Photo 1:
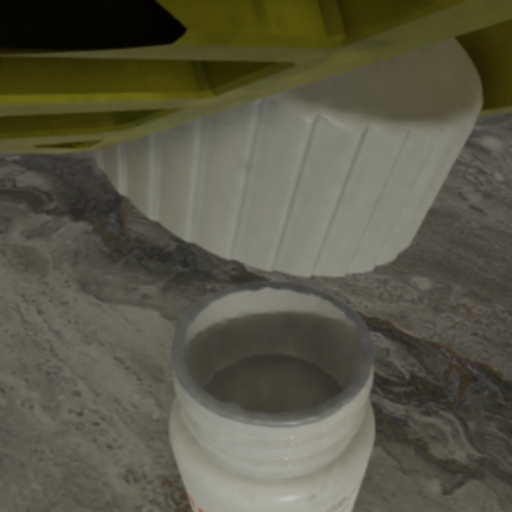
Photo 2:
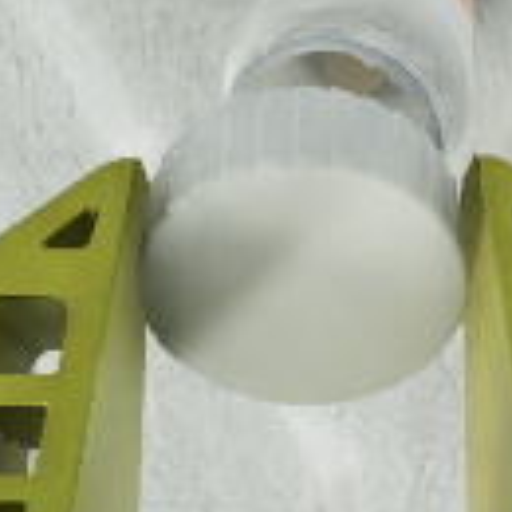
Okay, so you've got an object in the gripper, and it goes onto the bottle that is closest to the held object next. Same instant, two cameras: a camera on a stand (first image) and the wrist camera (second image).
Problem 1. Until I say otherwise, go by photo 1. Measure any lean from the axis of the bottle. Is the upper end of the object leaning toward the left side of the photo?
No
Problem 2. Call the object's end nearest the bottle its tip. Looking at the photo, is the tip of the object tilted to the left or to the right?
To the left.
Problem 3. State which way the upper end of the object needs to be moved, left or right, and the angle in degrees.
Left, 13 degrees
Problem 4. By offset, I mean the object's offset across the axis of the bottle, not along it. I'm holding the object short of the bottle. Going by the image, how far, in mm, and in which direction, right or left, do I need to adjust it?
0.9 mm, right
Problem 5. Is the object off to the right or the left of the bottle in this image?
The left
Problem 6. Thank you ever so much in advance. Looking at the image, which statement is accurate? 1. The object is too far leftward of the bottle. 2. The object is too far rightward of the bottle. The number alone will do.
1
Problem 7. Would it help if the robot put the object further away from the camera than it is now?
No
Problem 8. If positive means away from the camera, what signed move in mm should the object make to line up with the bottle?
-1.7 mm
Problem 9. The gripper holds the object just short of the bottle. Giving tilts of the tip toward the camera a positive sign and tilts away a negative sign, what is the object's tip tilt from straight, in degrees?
-5°
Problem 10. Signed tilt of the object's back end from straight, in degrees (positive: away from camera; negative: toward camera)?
-5°
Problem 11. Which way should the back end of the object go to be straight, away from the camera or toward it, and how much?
Away from the camera, 5 degrees.
